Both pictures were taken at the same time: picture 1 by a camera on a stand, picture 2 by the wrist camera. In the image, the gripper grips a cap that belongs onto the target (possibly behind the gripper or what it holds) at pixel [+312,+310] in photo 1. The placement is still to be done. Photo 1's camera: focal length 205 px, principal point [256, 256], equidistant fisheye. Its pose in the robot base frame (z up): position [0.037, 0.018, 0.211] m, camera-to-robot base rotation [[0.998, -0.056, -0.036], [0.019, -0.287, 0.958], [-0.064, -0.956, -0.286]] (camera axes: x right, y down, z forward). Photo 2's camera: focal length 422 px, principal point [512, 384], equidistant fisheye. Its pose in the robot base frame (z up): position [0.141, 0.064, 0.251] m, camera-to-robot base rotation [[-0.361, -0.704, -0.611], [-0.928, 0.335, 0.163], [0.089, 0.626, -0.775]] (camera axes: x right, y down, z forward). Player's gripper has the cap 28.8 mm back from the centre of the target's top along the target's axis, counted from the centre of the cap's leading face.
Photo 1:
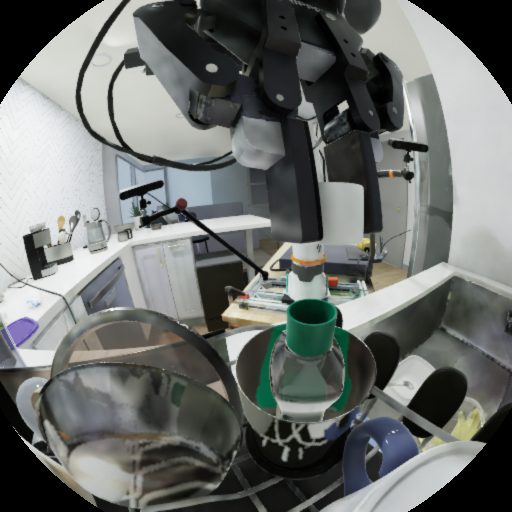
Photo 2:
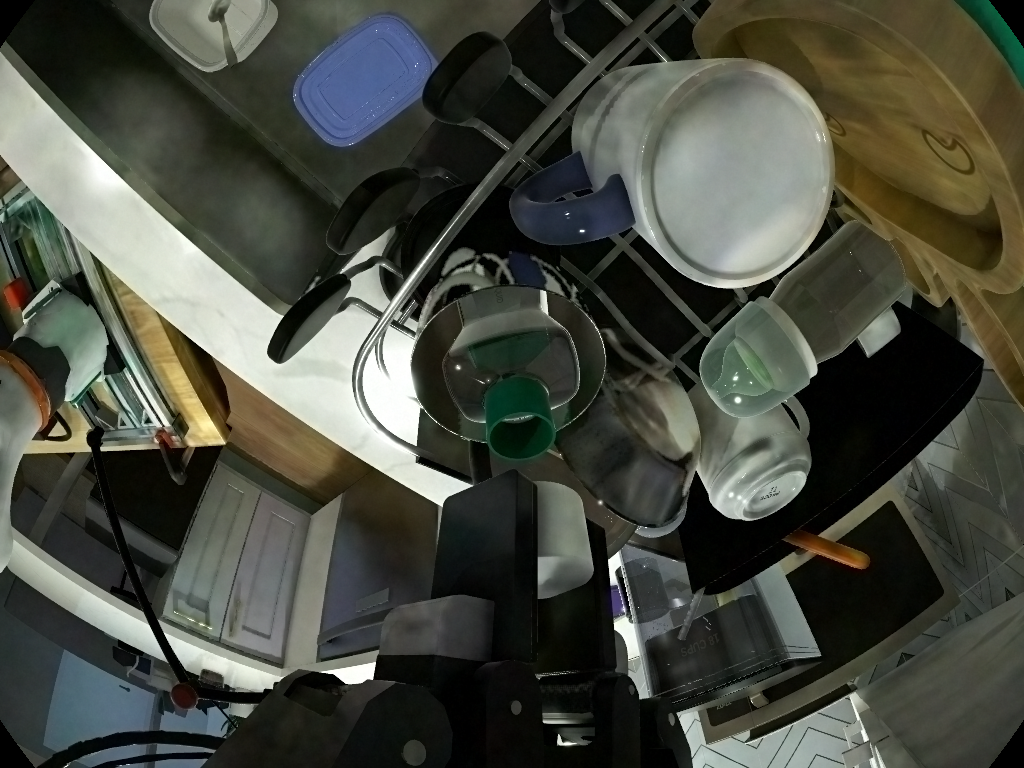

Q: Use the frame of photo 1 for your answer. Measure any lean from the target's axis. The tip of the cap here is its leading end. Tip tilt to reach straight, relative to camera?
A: 3° away from the camera.
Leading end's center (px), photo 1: [329, 238]
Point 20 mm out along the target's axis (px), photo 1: [314, 262]
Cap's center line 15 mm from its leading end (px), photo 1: [329, 194]
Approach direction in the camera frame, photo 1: [0.06, 0.96, 0.29]
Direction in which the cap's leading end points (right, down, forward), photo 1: [0.04, 0.97, 0.25]
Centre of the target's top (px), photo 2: [521, 437]
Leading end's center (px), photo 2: [533, 510]
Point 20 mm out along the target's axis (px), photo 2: [529, 493]
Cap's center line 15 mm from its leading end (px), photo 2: [538, 567]
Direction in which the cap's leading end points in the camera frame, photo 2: [-0.04, -0.63, 0.78]
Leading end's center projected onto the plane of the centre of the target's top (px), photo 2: [520, 425]
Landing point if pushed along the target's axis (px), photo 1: [324, 311]
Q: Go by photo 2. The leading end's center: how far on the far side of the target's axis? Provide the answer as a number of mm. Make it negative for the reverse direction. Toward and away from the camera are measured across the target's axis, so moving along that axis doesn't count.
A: -5
